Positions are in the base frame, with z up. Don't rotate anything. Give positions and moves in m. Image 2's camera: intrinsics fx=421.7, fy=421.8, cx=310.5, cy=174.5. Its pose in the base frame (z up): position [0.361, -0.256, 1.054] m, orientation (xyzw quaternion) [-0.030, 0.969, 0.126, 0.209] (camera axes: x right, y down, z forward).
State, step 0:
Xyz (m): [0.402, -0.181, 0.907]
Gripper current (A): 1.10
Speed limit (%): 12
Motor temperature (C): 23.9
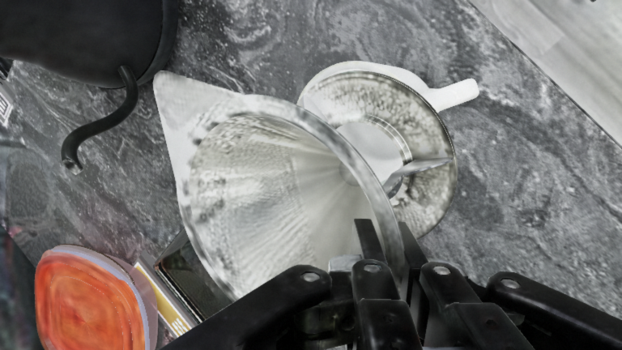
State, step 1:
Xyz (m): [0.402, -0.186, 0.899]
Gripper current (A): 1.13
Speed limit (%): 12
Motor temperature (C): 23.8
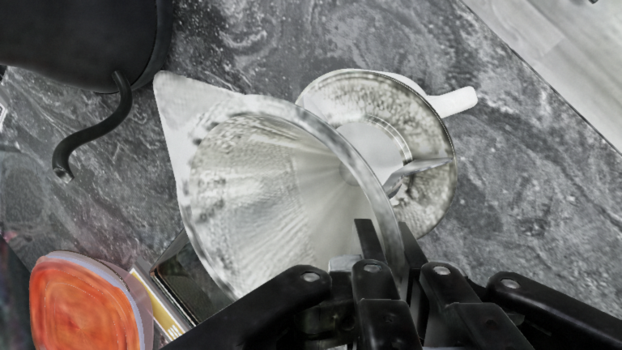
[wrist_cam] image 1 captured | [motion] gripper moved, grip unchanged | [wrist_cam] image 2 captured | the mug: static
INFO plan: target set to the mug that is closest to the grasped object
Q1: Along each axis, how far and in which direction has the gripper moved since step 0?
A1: [0.000, -0.005, -0.008]
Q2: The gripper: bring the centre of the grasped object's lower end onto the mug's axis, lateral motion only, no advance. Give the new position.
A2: [0.417, -0.196, 0.899]
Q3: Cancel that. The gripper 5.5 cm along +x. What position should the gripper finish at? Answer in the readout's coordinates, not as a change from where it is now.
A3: [0.457, -0.186, 0.899]
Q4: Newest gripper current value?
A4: 1.13 A
